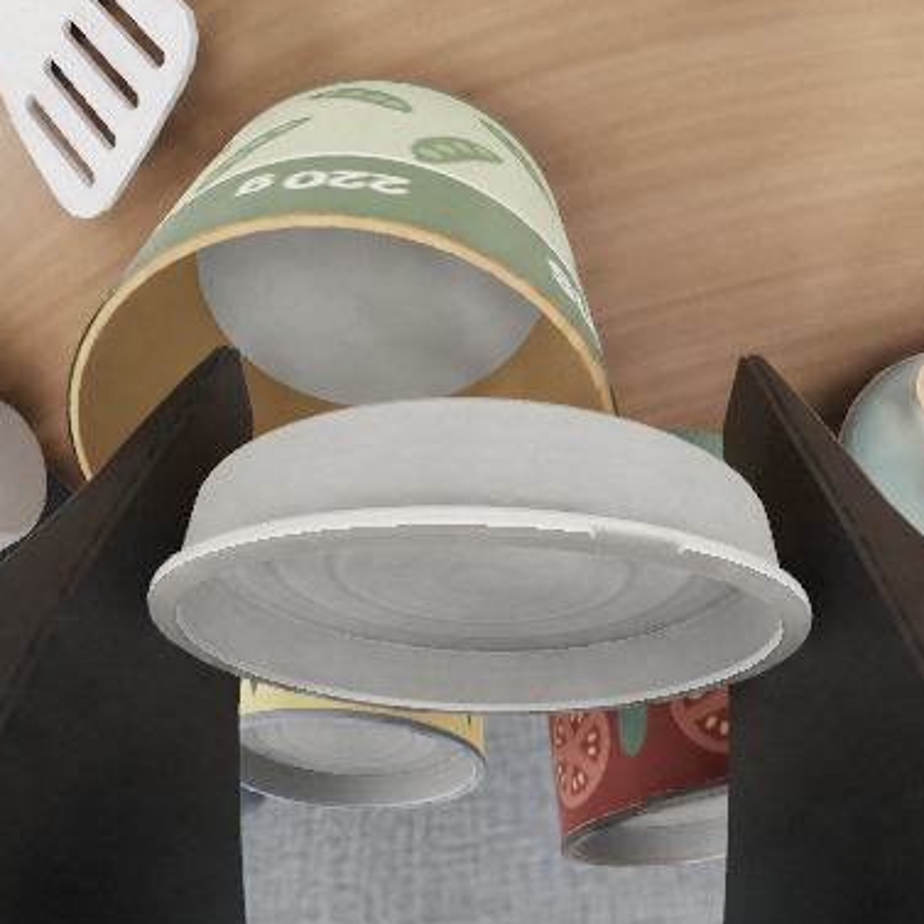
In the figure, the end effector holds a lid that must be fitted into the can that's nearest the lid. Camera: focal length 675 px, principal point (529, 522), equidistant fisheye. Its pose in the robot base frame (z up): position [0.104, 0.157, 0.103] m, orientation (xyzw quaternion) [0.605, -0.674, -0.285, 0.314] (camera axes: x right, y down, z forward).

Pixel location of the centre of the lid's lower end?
(480, 562)
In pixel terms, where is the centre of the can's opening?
(333, 480)
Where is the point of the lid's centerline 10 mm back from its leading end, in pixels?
(477, 655)
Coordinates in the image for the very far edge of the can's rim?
(344, 624)
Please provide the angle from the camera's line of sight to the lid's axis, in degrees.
68°
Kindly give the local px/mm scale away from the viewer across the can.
6.3
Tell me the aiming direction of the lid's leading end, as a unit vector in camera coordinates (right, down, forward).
[0.00, -0.90, 0.43]
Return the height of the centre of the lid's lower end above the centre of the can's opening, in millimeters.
9.4 mm
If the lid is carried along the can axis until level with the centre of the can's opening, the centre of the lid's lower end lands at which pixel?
(477, 495)
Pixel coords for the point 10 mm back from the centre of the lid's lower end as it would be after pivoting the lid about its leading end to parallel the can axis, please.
(483, 646)
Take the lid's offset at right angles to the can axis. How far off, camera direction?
1.2 mm too far from the camera.
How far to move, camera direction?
1.2 mm toward the camera.
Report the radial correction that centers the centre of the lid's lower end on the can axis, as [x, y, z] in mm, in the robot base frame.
[5.1, 15.4, 0.0]
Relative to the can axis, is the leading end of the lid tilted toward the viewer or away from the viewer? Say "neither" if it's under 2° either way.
Toward
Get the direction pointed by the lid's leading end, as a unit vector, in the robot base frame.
[0.24, -0.09, -0.97]
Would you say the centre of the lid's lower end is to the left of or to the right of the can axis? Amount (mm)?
Right, 16.2 mm
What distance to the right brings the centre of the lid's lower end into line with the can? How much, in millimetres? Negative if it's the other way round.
-16.2
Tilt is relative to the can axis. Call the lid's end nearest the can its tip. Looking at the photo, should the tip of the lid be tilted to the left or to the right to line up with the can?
To the left.
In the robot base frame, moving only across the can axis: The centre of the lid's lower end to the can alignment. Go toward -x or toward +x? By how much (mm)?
+x, 5.1 mm
